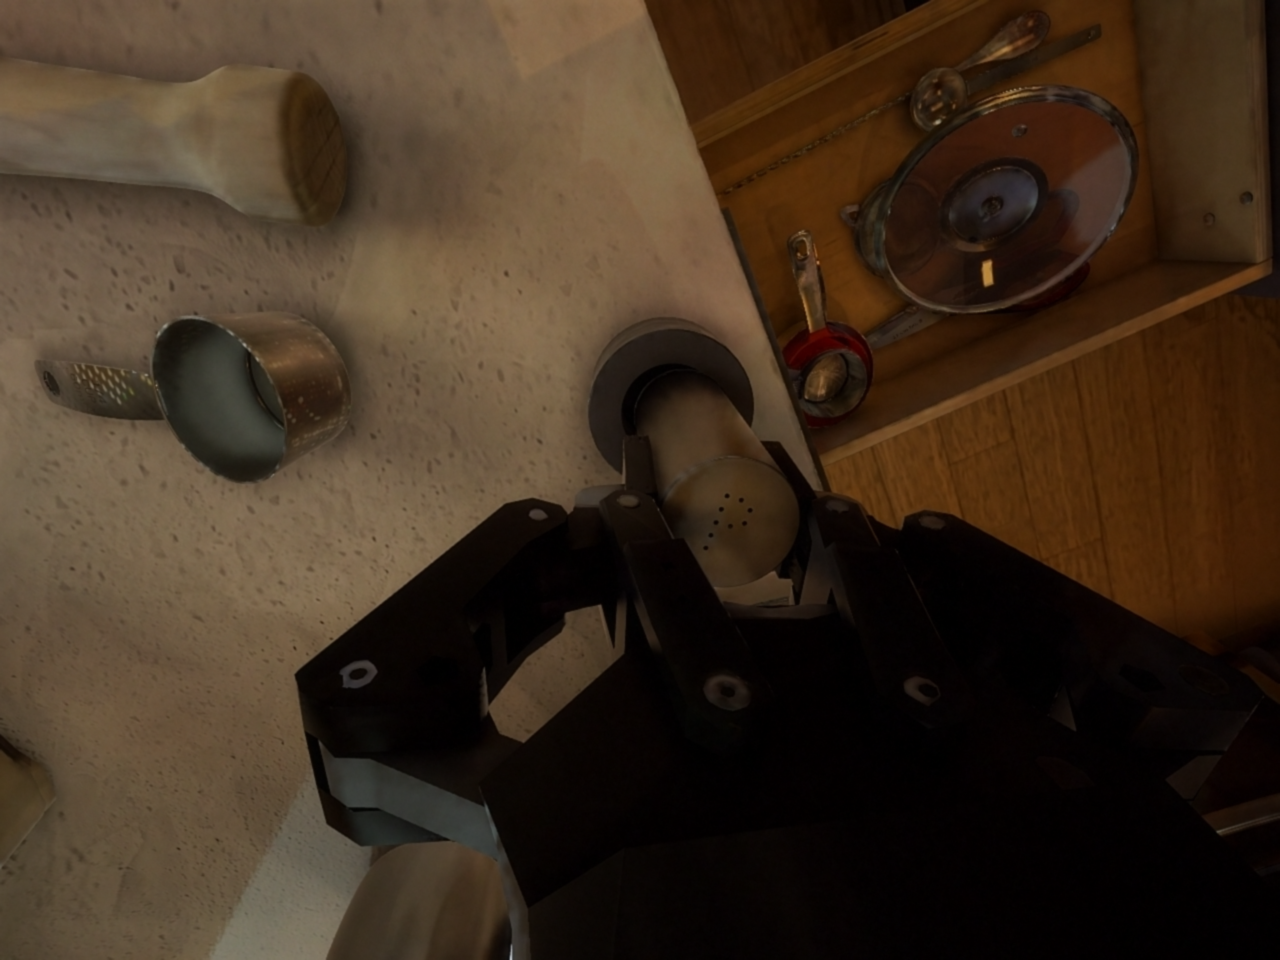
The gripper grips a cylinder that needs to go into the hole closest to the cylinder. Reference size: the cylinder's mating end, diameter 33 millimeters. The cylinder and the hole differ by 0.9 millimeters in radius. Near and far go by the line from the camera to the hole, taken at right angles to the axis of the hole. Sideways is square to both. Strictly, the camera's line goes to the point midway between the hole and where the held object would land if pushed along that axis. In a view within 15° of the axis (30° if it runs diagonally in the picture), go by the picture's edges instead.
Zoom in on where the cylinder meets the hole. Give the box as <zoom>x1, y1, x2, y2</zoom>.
<zoom>550, 350, 780, 580</zoom>
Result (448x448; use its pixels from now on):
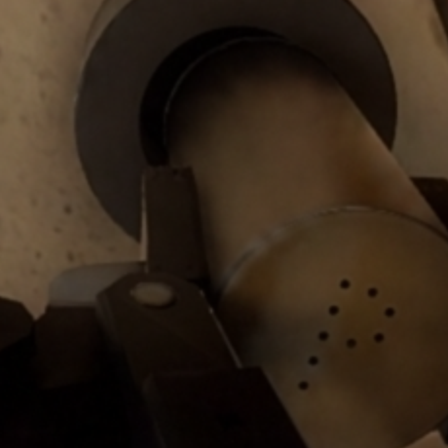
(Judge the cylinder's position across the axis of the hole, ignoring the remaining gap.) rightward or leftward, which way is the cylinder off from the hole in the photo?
rightward
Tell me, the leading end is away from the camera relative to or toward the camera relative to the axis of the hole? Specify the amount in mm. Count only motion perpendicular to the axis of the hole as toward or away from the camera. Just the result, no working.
Away, 1 mm
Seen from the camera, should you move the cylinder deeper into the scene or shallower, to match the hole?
Shallower
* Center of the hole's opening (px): [237, 124]
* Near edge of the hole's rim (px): [203, 32]
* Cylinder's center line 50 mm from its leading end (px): [302, 237]
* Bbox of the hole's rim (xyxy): [138, 26, 334, 216]
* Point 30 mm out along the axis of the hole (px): [255, 181]
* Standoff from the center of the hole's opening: 2 mm
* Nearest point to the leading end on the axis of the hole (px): [238, 128]
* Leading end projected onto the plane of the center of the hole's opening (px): [255, 125]
